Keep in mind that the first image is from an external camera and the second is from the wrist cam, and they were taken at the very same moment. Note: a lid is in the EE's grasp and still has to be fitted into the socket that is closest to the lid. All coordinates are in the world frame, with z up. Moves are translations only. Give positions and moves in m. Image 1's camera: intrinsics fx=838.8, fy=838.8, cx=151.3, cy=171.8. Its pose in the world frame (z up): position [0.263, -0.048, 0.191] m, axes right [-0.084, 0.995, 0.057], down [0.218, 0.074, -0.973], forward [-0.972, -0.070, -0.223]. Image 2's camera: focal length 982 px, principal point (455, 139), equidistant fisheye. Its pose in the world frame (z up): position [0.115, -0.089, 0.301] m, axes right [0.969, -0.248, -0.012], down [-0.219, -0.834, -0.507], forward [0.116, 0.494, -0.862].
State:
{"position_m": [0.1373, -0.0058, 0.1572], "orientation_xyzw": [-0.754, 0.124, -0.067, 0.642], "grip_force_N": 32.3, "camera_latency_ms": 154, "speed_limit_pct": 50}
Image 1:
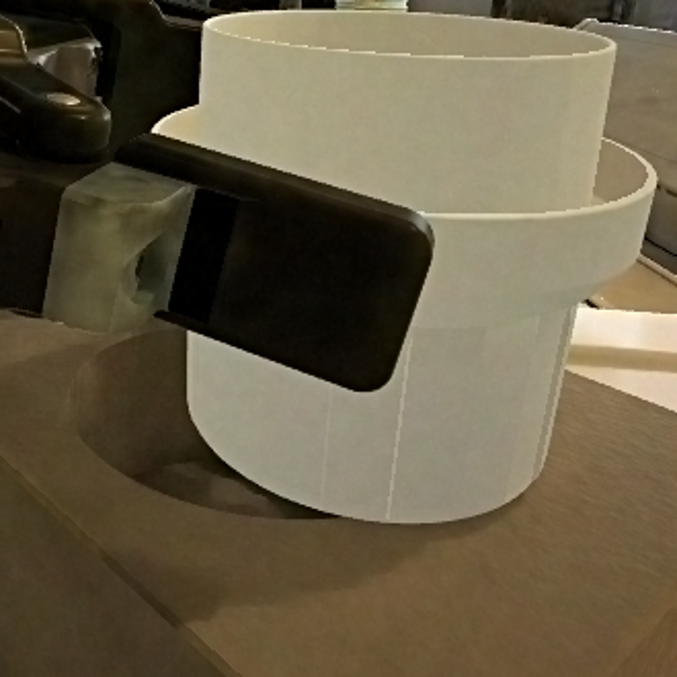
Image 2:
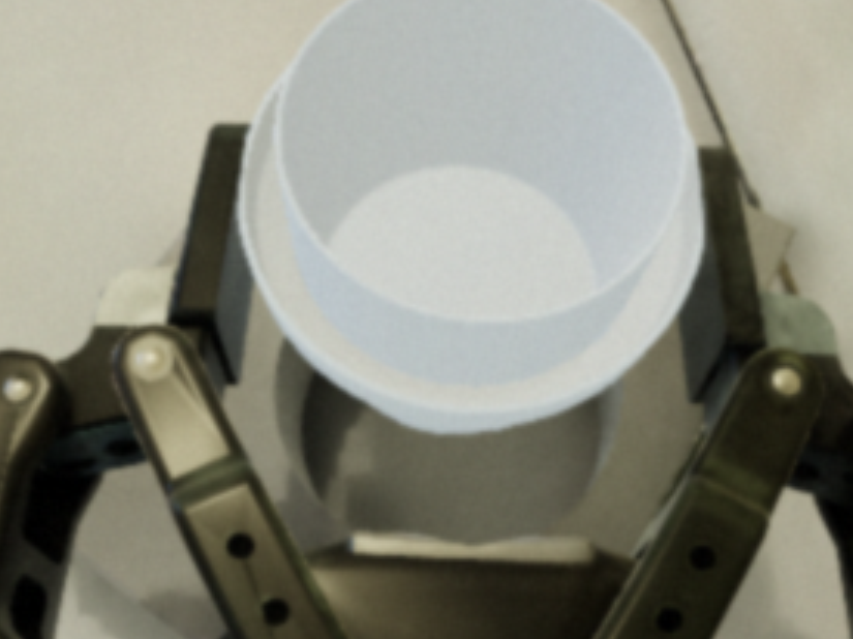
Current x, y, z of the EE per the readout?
[0.1373, -0.0058, 0.1572]

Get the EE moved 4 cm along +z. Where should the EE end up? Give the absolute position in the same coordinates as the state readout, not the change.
[0.1373, -0.0058, 0.1972]

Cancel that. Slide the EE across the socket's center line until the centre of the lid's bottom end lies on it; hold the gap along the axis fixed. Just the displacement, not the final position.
[-0.0063, -0.0170, 0.0000]
